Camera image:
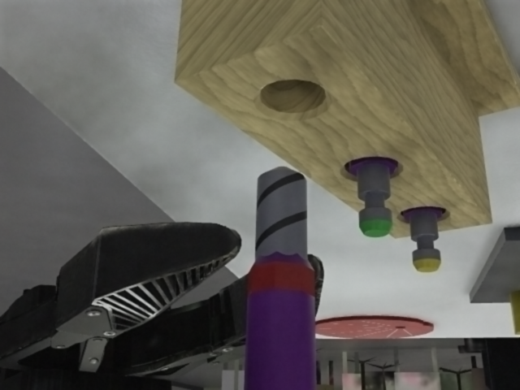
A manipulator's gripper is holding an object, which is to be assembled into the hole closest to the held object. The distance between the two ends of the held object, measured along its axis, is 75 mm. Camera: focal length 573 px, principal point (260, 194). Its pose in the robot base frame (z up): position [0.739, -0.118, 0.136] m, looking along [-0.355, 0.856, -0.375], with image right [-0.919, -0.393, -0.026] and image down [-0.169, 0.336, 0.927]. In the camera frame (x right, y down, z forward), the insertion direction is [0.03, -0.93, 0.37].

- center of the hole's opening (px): (292, 101)
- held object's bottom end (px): (282, 170)
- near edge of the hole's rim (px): (293, 80)
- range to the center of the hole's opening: 14.5 cm
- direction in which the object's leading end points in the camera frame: [0.03, -0.90, 0.43]
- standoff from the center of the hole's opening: 17.1 mm
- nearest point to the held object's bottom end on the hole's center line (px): (292, 163)
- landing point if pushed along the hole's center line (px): (282, 109)
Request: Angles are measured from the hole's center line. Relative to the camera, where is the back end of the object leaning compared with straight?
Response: Toward the camera
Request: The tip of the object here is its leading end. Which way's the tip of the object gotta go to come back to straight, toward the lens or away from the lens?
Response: Toward
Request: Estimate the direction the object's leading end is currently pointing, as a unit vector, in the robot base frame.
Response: [-0.02, 0.05, -1.00]
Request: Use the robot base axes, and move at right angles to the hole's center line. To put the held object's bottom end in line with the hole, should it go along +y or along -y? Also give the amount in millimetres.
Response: -y, 4.5 mm
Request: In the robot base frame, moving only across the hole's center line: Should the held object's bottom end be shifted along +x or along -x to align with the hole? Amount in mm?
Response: -x, 0.5 mm
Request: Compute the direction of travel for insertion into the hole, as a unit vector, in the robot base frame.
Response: [0.00, 0.00, -1.00]
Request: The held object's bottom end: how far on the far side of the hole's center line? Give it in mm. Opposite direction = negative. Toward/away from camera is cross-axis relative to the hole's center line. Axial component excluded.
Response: 3.9
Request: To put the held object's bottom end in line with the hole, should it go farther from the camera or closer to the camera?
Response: closer
